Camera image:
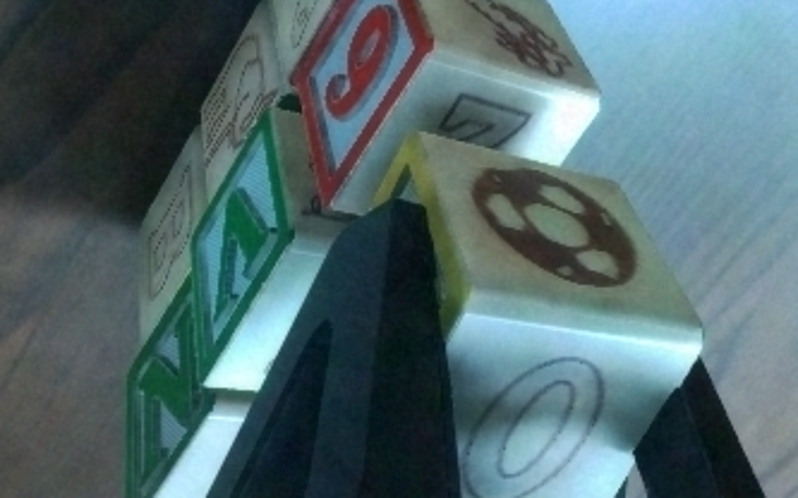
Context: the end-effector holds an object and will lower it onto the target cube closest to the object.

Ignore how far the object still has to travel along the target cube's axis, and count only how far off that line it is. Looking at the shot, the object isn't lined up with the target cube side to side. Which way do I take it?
Right
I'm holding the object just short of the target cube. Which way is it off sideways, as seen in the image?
Left.
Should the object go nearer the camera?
Yes
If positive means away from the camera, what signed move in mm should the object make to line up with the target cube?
-3.3 mm
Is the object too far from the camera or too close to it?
Too far from the camera, by 3.3 mm.
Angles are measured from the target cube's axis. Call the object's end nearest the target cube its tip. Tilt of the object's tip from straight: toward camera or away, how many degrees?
Away, 7.3°
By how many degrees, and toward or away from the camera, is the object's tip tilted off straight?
7.3 degrees, away from the camera.
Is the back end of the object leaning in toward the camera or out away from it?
toward
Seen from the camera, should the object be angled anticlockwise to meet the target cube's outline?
No
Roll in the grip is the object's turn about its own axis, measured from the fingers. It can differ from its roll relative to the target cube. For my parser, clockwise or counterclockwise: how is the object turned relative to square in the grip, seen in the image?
counterclockwise
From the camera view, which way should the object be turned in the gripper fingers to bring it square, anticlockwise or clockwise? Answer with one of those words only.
clockwise
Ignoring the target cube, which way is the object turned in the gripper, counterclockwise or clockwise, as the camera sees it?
It's turned counterclockwise in the gripper.
